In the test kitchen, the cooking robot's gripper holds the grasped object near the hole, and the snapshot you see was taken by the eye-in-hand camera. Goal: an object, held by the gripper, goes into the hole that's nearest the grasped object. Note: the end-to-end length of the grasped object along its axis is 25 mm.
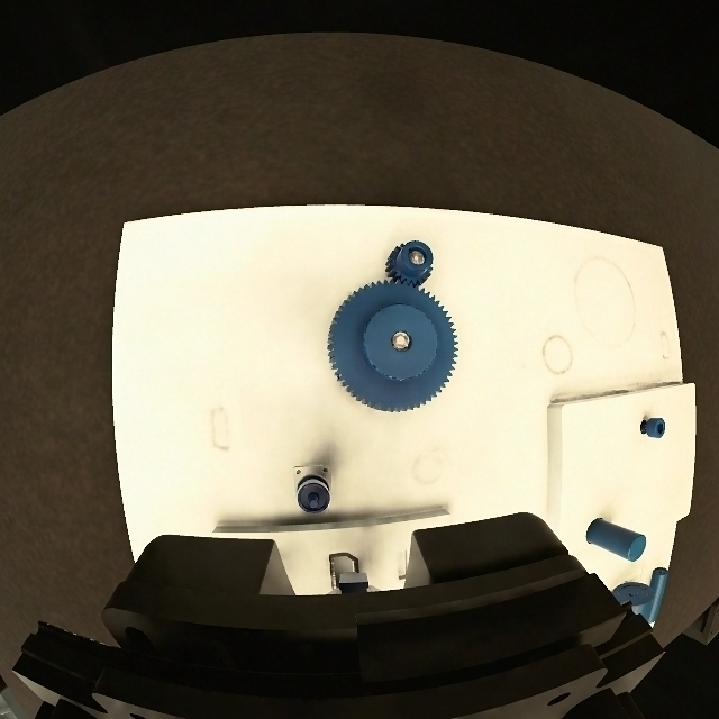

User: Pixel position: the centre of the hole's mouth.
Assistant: (344, 572)

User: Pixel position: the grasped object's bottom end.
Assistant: (354, 588)

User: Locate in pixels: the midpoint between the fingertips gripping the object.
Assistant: (352, 594)

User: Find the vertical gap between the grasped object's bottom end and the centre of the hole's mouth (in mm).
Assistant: 7.7

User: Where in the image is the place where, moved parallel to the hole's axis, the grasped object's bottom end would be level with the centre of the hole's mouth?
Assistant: (352, 580)

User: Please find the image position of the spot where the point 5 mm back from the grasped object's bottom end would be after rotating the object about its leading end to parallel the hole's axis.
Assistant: (355, 593)

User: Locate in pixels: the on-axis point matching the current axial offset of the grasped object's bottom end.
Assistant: (346, 579)

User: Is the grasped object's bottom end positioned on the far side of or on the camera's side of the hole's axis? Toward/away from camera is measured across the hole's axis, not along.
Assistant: Far side

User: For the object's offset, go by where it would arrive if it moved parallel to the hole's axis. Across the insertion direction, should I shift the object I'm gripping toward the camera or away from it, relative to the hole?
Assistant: I should shift it toward the camera.

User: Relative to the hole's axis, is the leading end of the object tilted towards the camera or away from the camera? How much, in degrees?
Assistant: 15° away
